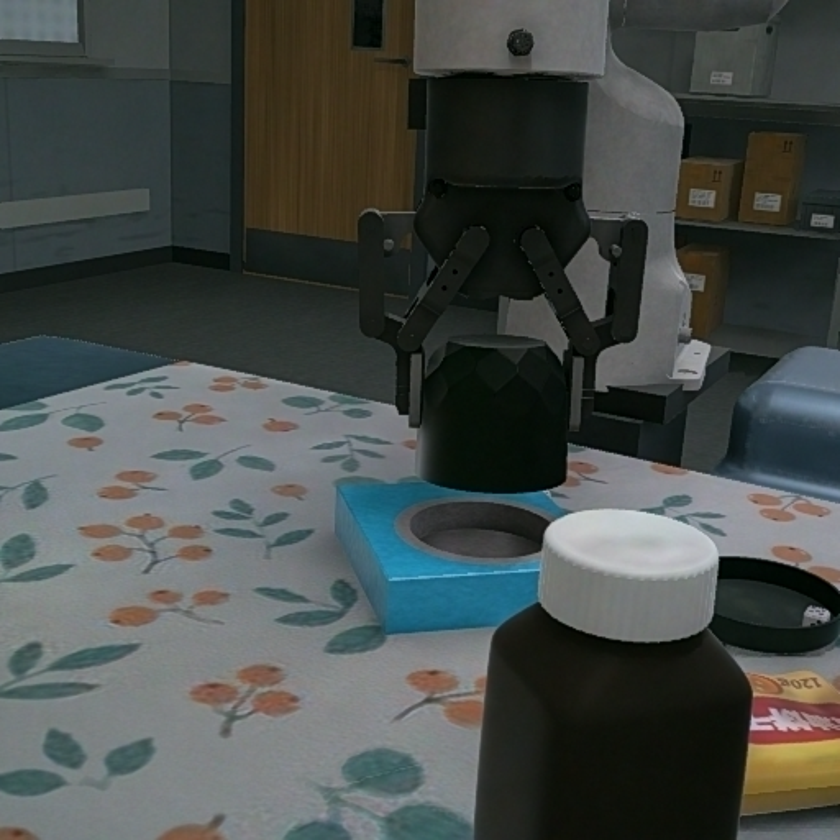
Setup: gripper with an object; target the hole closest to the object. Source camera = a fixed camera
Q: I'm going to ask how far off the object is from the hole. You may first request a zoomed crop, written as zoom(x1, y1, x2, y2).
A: zoom(280, 240, 660, 620)
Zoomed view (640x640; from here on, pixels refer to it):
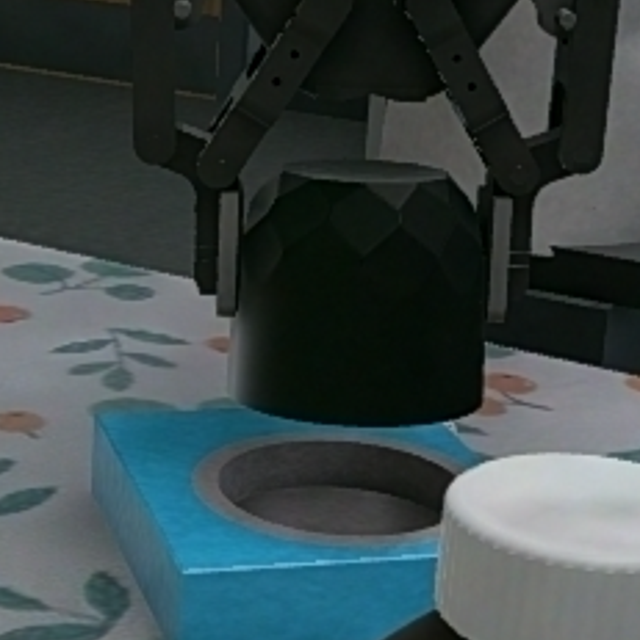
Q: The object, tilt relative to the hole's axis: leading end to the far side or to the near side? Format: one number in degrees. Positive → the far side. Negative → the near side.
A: -5
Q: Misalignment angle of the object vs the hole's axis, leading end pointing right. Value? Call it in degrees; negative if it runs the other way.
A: +1
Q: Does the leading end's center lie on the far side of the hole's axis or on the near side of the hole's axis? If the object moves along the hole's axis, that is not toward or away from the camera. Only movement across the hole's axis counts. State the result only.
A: Near side
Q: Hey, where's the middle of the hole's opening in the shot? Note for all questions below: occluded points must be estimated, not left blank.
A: (342, 485)
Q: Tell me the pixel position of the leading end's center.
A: (354, 393)
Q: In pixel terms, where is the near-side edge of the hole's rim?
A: (338, 535)
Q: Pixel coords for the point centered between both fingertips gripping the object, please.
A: (357, 314)
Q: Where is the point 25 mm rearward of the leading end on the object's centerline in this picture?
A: (358, 311)
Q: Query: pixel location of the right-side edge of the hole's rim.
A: (467, 495)
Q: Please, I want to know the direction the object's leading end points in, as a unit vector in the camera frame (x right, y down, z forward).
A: [-0.03, 0.98, 0.21]
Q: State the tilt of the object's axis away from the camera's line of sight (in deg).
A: 76
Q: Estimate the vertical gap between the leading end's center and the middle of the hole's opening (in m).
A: 0.0354
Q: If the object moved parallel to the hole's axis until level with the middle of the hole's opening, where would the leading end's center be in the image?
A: (346, 502)
